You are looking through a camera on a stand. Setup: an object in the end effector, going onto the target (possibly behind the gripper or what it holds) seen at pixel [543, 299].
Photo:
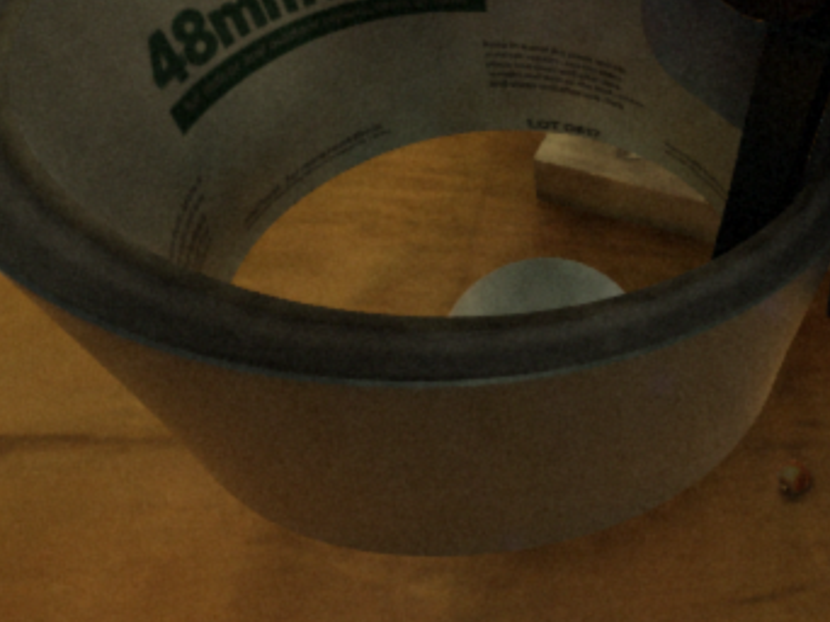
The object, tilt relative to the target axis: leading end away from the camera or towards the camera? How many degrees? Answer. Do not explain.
0°
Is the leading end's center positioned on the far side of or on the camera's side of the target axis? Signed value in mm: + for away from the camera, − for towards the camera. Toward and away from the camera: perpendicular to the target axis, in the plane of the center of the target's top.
-2.5
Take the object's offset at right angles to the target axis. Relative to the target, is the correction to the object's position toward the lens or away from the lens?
Away from the lens
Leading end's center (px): (517, 280)
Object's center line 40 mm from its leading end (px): (497, 83)
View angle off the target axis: 36°
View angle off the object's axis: 37°
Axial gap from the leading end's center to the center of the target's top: 9.5 mm
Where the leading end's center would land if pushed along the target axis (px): (521, 313)
